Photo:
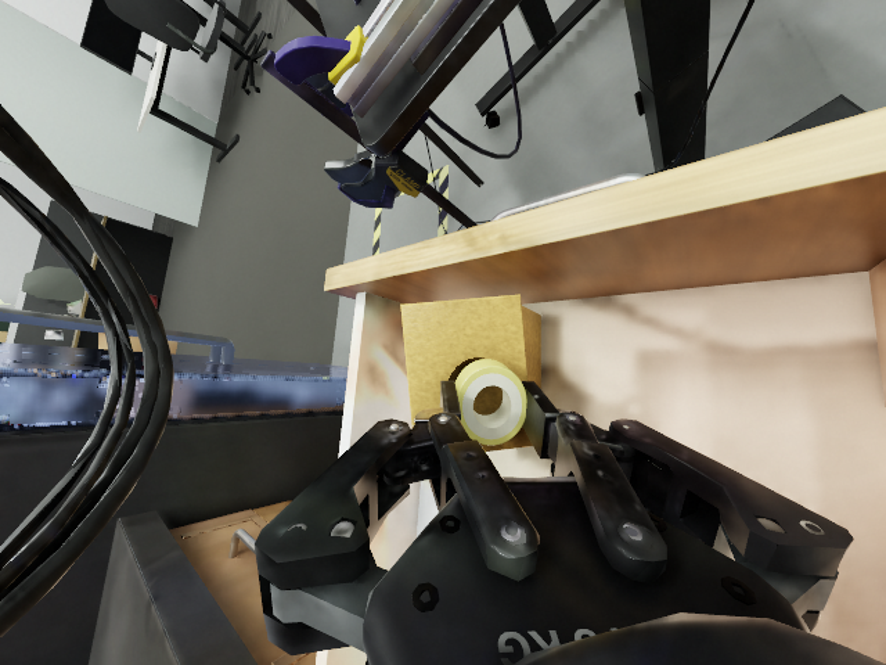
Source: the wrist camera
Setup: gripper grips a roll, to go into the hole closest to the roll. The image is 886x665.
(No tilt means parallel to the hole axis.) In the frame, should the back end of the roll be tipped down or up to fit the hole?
up

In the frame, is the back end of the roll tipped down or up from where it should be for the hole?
down

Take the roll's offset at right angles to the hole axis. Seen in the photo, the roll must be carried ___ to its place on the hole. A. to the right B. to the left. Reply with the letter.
B

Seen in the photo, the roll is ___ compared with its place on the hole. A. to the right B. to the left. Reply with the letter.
A

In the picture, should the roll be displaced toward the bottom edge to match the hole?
Yes

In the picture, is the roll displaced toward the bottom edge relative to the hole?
No
